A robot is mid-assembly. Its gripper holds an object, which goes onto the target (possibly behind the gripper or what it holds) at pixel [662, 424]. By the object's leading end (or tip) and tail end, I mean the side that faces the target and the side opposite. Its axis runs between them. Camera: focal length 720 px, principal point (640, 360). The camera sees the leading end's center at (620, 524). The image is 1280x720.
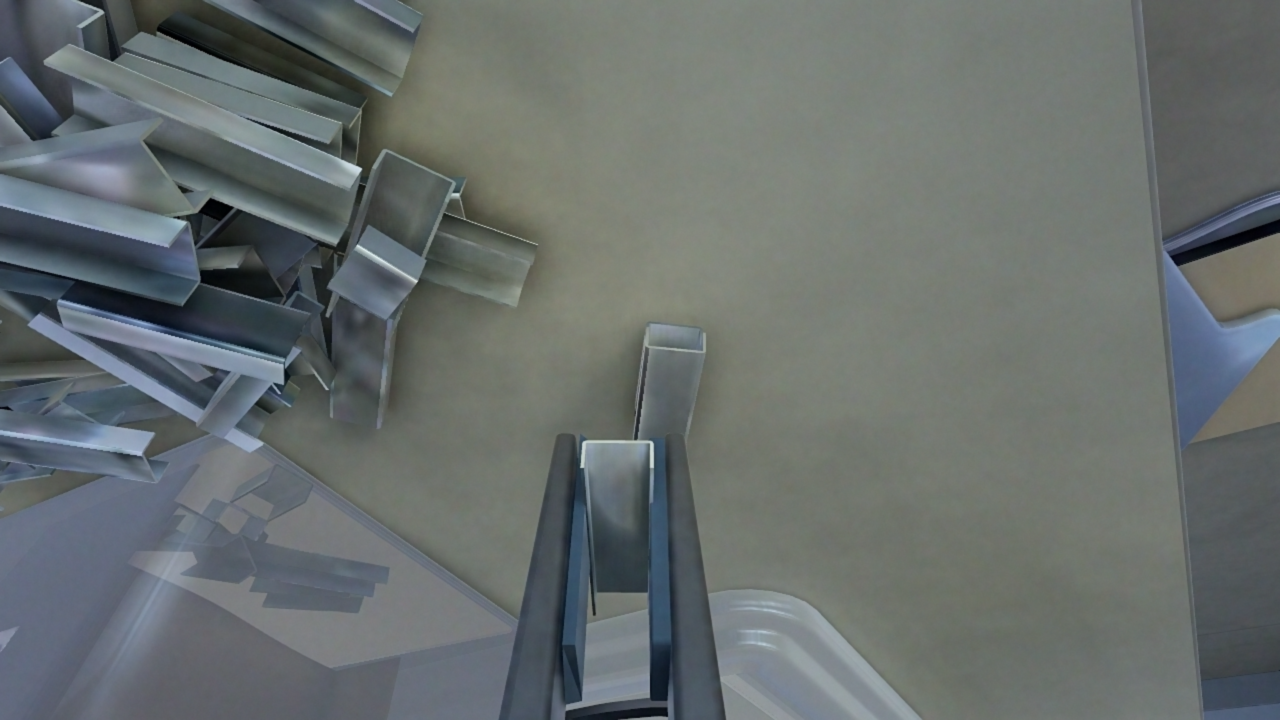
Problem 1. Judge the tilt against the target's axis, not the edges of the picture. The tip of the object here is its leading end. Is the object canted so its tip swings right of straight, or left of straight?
Left
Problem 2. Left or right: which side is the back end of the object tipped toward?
Right
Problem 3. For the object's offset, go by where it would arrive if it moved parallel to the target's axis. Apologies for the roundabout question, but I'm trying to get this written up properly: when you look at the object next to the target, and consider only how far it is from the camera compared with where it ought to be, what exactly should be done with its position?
Move it farther from the camera
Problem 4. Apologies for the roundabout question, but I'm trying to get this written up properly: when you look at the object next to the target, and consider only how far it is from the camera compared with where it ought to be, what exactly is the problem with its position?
It's too close to the camera
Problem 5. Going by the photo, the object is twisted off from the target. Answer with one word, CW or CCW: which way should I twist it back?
CW
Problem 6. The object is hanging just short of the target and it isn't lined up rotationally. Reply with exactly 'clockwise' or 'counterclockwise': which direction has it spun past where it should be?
counterclockwise
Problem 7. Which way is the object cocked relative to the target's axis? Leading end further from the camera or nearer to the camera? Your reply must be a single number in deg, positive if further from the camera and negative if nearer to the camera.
3.7
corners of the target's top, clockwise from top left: (643, 346), (707, 352), (678, 487), (627, 482)
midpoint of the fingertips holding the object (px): (621, 470)
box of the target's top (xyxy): [627, 346, 707, 487]
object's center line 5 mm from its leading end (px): (619, 545)
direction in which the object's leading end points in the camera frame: [0.00, -0.67, 0.74]
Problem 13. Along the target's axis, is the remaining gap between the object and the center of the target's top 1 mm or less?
no
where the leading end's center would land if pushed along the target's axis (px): (629, 418)
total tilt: 4.8 degrees
